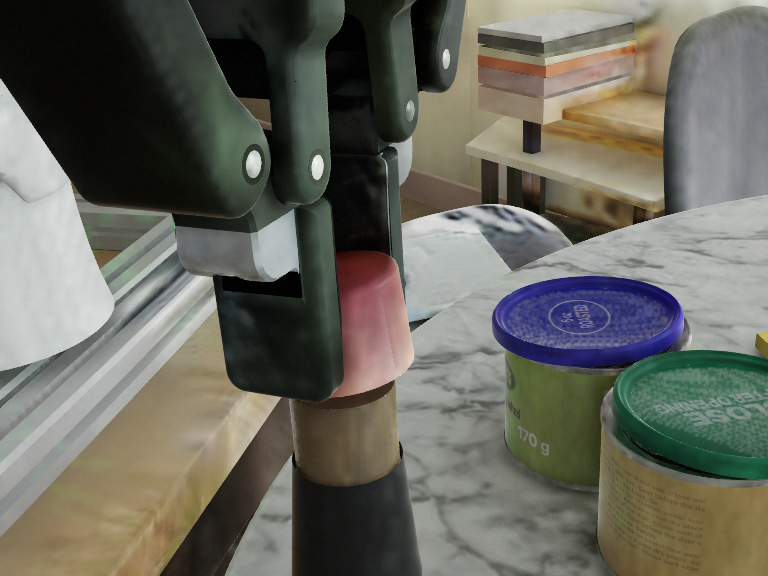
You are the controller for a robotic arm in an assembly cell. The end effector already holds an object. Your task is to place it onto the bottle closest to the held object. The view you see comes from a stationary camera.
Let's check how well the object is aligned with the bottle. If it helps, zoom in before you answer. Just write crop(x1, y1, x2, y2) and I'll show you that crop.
crop(220, 250, 460, 490)
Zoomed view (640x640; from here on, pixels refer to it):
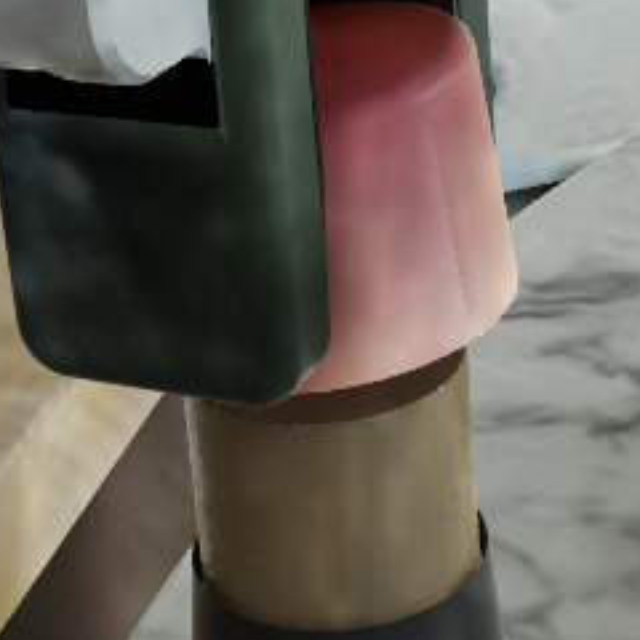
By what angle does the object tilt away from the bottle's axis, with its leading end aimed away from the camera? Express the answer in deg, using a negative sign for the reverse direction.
-4
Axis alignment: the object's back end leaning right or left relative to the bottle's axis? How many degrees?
Left, 8°
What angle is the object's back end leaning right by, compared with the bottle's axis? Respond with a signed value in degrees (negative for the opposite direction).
-8
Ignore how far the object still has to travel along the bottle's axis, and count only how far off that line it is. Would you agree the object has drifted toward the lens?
Yes
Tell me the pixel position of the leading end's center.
(350, 310)
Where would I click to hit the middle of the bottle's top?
(324, 350)
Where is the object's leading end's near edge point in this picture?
(355, 387)
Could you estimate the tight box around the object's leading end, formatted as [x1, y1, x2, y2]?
[182, 234, 518, 395]
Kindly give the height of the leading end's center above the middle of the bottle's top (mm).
4 mm
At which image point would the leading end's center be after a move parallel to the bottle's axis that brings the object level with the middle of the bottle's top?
(354, 362)
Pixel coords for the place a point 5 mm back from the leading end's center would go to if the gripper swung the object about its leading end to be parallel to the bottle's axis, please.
(345, 249)
